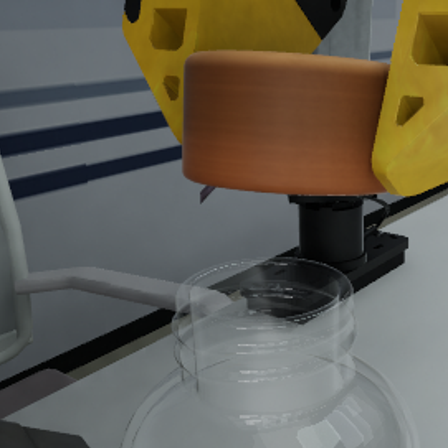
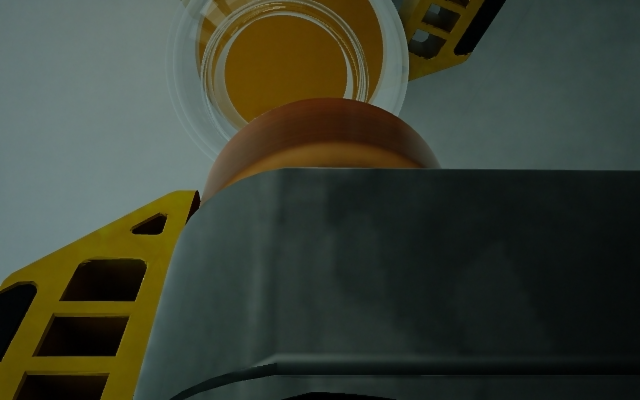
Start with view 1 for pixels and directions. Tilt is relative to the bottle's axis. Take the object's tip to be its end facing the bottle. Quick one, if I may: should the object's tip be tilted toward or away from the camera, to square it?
Away

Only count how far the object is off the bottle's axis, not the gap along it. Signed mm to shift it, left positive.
6.8 mm

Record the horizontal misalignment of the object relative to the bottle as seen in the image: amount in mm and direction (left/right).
6.8 mm right

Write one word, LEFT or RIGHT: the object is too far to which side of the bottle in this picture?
RIGHT

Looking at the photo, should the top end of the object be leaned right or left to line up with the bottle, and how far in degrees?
Left, 4°

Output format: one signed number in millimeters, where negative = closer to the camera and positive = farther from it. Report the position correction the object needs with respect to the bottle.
-23.9
